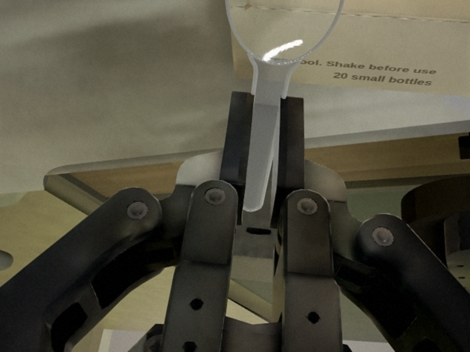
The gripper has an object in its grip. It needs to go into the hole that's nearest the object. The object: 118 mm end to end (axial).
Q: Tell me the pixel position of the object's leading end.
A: (249, 210)
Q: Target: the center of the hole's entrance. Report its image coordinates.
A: (258, 231)
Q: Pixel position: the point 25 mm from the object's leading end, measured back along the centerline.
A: (255, 174)
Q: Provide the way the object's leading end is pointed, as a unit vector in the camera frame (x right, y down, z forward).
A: [-0.07, 0.59, 0.80]
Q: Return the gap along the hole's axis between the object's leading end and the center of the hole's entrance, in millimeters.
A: 17.5
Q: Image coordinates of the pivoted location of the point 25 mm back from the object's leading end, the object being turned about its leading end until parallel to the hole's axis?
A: (253, 185)
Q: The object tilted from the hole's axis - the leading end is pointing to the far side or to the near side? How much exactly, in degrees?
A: 11° to the near side
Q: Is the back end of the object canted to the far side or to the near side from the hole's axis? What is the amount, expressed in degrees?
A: 11° to the far side
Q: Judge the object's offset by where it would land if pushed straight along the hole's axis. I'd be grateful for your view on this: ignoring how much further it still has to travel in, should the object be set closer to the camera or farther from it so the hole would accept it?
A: closer
